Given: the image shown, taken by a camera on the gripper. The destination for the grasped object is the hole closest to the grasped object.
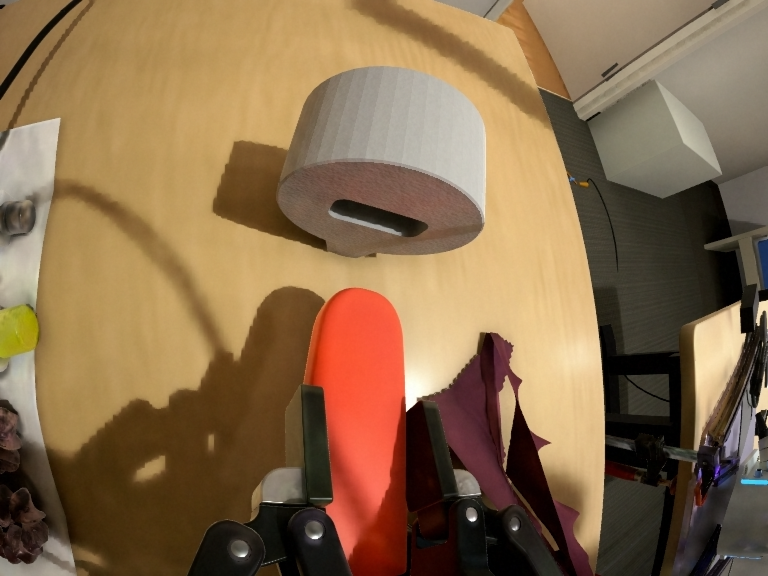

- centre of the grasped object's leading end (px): [360, 295]
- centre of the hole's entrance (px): [378, 219]
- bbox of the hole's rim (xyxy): [328, 199, 428, 237]
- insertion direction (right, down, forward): [0.13, -0.96, 0.23]
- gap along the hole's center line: 26.8 mm
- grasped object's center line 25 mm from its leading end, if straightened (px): [351, 355]
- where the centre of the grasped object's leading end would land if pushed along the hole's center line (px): [370, 235]
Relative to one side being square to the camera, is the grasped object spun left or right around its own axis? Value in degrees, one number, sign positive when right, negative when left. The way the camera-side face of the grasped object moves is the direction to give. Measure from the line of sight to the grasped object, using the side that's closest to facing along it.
24
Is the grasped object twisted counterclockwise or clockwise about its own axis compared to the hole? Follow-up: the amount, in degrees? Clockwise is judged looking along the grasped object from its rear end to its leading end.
clockwise, 6 degrees
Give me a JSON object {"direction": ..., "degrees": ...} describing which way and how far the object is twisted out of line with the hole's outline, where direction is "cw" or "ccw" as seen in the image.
{"direction": "cw", "degrees": 6}
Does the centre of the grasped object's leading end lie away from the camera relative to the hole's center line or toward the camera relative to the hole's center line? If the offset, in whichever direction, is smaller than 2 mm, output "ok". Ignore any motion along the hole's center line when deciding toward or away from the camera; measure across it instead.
away
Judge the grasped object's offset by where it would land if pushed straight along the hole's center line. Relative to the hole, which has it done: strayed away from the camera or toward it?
away
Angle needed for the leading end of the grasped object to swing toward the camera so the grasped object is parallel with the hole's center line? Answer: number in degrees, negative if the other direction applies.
13
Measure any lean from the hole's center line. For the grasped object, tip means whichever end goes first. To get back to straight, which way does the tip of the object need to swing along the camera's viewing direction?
Toward the camera
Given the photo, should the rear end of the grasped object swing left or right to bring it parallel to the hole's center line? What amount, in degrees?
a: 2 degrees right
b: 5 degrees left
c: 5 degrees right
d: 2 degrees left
b
